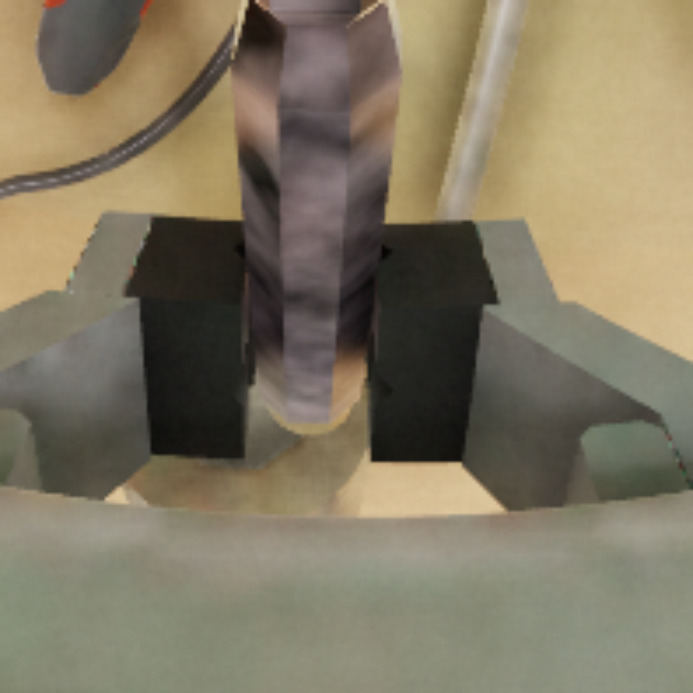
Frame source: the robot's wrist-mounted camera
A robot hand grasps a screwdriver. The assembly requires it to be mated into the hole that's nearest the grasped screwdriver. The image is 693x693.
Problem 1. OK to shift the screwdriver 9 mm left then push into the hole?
Not yet. Tilt the screwdriver's back end 4° away from the camera, pivoting on its leading end. Then make that move, and slide it straight in.
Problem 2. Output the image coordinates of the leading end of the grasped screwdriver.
[309, 399]
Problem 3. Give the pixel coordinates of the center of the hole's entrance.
[237, 409]
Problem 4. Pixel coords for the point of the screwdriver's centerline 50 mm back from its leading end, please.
[316, 152]
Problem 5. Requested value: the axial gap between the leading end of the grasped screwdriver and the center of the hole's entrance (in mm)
5 mm
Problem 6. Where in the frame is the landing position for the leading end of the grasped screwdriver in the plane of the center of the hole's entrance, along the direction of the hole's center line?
[309, 415]
